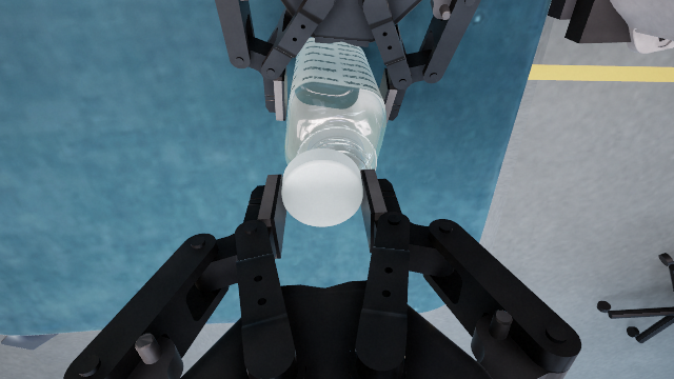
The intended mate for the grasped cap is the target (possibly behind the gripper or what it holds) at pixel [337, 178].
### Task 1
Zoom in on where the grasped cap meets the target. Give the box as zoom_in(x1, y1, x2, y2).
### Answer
zoom_in(220, 60, 410, 250)
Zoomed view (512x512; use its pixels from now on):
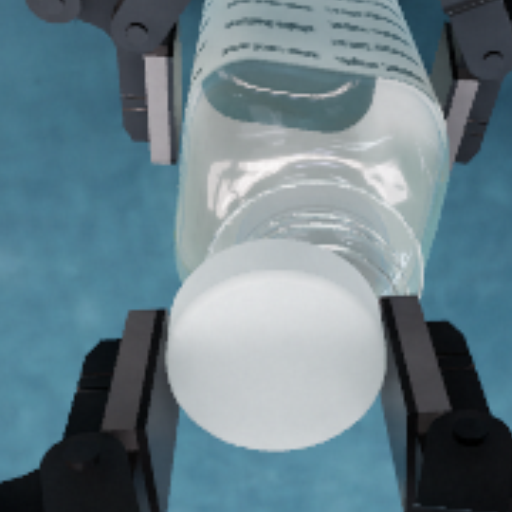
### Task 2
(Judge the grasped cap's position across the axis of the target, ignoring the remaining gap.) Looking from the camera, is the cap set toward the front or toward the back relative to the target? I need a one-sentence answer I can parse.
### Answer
It is set toward the front.
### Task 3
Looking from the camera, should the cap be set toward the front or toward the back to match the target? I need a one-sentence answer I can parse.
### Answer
It should be set toward the back.
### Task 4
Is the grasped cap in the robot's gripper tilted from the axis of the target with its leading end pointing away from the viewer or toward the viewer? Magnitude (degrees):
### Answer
1° away
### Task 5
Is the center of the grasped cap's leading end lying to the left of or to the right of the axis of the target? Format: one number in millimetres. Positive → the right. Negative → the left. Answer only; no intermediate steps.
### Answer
-7.9
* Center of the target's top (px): (317,319)
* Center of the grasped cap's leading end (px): (276,332)
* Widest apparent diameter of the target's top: 172 px
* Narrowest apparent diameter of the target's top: 141 px
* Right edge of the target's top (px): (403,314)
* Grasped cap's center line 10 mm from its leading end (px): (276,363)
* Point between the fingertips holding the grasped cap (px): (277,361)
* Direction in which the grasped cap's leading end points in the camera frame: [-0.05, -0.57, 0.82]
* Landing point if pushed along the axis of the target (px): (275,317)
